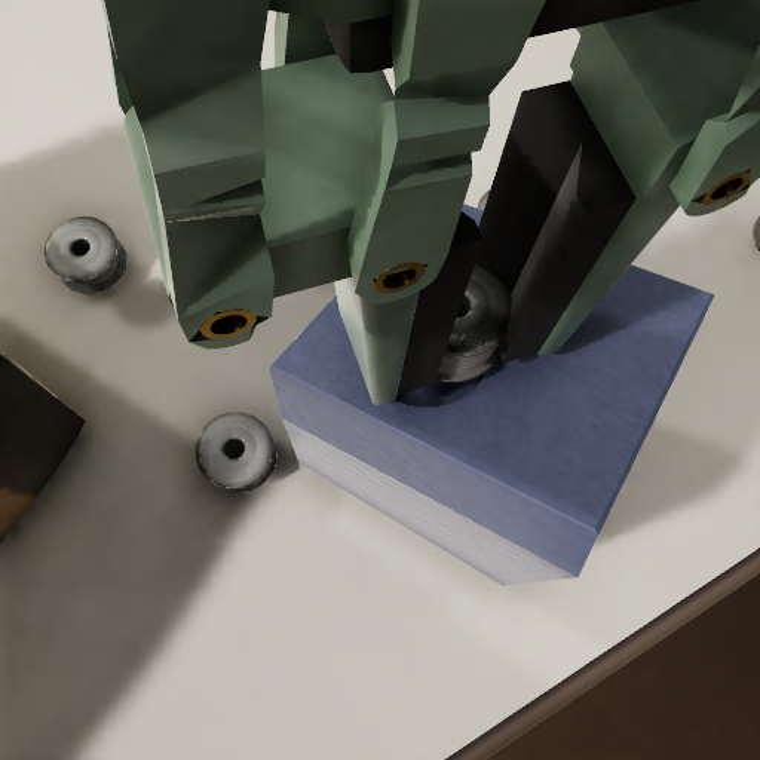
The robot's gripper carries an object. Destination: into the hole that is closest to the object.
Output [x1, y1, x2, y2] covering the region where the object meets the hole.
[300, 180, 630, 510]
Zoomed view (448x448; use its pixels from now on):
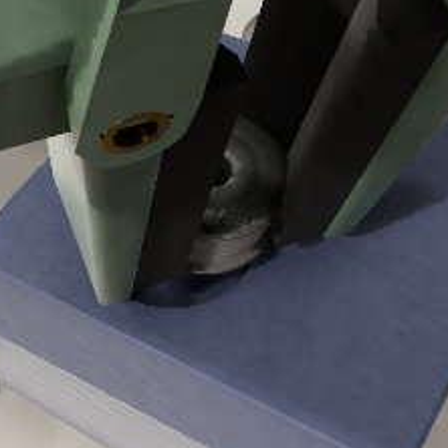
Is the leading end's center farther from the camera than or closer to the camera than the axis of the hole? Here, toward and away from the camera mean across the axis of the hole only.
Farther
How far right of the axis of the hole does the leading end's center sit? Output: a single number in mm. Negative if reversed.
4.5
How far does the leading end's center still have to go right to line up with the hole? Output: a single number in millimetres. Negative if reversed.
-4.5
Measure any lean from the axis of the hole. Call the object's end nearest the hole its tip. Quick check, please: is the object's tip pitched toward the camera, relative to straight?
No
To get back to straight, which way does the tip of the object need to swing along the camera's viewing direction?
Toward the camera
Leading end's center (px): (201, 210)
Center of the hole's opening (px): (170, 240)
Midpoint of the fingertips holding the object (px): (205, 192)
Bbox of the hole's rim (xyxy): [87, 180, 253, 307]
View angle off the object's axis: 31°
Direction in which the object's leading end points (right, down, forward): [-0.02, 0.45, 0.89]
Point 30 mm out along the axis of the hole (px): (175, 89)
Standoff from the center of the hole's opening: 4.5 mm
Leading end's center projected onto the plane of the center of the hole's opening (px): (200, 230)
